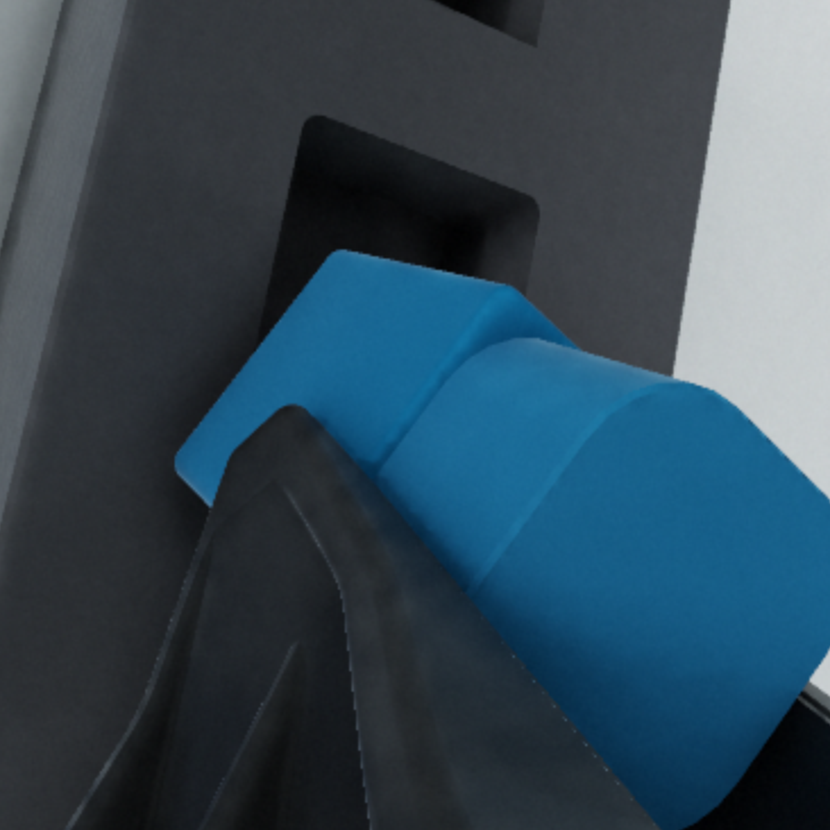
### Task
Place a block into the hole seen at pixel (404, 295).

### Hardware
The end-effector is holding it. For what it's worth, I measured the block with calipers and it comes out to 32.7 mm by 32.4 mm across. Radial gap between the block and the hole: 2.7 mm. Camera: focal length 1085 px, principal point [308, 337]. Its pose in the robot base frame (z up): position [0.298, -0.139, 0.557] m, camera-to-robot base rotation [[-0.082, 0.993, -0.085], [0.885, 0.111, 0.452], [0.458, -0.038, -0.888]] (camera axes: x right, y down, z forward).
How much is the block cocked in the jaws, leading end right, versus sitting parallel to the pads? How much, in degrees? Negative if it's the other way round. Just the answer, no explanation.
-1
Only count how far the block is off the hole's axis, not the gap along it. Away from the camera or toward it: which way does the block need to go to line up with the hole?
away
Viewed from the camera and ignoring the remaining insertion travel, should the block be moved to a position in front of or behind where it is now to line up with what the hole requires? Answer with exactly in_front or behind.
behind
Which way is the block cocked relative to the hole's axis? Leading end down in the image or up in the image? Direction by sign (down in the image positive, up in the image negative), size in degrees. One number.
-10
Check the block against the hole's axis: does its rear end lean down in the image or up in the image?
down
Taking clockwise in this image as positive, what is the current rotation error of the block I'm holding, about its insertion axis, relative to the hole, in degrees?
+23°
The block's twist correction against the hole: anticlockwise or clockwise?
The twist correction is anticlockwise.
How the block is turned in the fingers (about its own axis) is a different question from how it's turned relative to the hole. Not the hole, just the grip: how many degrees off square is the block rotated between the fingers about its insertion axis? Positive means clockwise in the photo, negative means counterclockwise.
15°
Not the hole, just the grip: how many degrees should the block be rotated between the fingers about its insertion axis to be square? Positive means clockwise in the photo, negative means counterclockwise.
-15°
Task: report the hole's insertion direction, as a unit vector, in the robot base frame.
[0.00, 0.00, -1.00]
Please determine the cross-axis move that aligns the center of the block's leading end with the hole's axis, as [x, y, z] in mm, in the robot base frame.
[-18.3, 9.2, 0.0]
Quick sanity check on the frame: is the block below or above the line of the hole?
Below
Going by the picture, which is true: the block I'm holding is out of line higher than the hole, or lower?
lower
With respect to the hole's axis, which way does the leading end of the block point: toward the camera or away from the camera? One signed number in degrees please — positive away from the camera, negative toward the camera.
+7
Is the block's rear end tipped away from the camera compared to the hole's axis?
no
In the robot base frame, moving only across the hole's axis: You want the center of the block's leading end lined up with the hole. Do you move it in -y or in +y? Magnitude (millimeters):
+y, 9 mm
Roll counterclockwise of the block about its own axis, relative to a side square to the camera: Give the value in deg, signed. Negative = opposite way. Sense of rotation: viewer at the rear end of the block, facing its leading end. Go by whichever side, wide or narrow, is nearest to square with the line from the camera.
-8
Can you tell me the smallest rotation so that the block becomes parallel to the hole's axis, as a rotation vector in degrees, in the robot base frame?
[-6, -11, 0]
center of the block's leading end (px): [353, 433]
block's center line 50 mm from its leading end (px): [601, 576]
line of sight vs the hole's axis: 33°
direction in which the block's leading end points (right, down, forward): [-0.34, -0.14, 0.93]
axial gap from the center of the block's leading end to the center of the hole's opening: 6 mm
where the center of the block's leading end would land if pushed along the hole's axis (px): [331, 431]
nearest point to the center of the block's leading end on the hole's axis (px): [428, 292]
